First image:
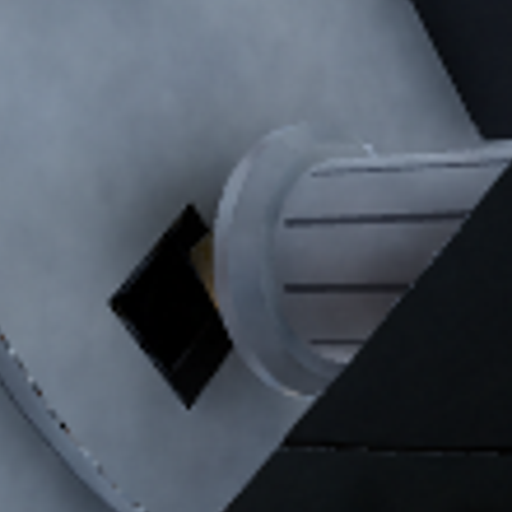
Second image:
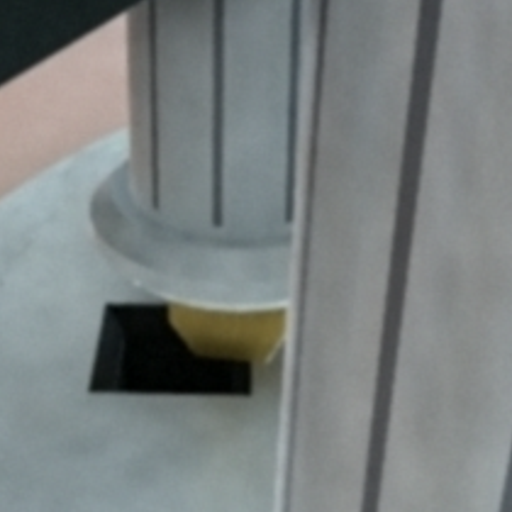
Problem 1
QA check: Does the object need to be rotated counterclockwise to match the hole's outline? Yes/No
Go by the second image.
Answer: Yes
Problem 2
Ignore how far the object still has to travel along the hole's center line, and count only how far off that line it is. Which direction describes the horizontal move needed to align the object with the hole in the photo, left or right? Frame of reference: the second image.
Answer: Left
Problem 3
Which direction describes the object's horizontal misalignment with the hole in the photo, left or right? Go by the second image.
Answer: Right
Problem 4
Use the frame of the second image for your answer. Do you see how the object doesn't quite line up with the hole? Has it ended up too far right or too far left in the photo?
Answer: It's ended up too far right.
